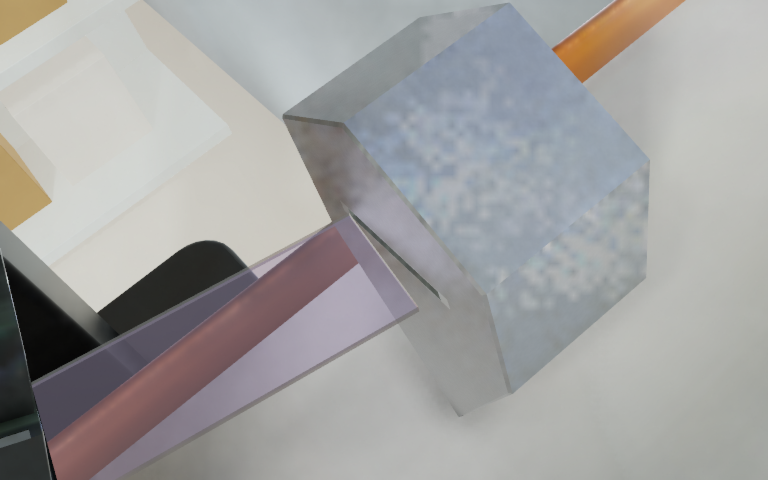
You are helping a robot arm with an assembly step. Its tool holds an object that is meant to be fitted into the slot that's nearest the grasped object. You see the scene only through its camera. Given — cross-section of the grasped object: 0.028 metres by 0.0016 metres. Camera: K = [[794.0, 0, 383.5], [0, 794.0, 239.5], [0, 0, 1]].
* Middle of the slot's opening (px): [391, 251]
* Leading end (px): [382, 259]
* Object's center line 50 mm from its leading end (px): [146, 389]
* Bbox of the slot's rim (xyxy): [347, 207, 440, 300]
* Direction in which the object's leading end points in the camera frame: [0.86, -0.47, 0.19]
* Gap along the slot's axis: 2.6 mm
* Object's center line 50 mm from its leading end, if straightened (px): [169, 426]
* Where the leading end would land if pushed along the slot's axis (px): [392, 251]
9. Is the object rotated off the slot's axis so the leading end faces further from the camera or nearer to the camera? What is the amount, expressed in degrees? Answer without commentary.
Nearer, 1°
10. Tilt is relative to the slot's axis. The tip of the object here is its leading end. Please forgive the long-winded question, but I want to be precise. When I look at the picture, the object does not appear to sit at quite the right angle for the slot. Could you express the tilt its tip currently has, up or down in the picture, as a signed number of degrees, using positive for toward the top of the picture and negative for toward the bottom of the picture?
-9°
